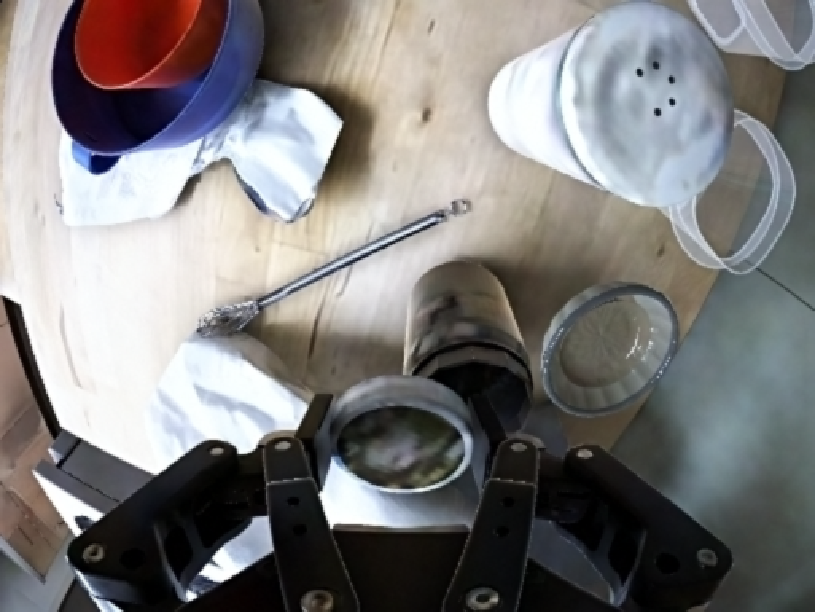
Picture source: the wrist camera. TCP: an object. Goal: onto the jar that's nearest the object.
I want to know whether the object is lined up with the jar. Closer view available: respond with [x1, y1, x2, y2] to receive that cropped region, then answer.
[160, 210, 550, 600]
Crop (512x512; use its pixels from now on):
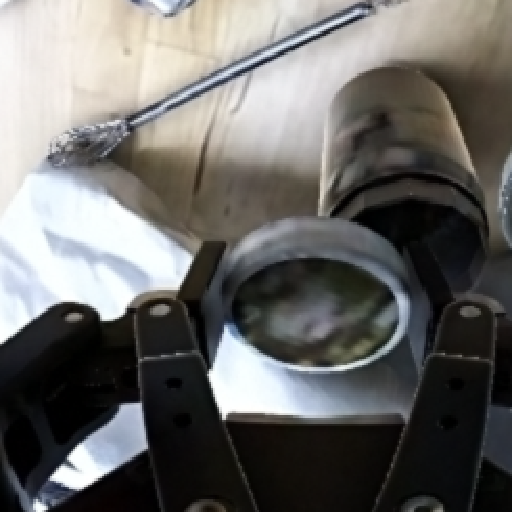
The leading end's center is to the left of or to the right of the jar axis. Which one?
Left
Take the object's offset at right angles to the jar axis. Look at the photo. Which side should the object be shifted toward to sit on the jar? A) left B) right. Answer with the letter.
B
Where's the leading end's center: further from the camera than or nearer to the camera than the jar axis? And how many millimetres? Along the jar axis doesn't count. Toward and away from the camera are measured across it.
Further, 5 mm
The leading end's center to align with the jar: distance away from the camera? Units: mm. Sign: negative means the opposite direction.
-5
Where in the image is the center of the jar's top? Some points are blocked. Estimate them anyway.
(409, 264)
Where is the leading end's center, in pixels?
(316, 288)
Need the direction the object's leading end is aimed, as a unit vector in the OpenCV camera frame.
[0.02, -0.47, 0.88]
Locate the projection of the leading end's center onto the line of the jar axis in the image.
(410, 272)
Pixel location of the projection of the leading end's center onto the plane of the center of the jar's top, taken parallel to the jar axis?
(316, 280)
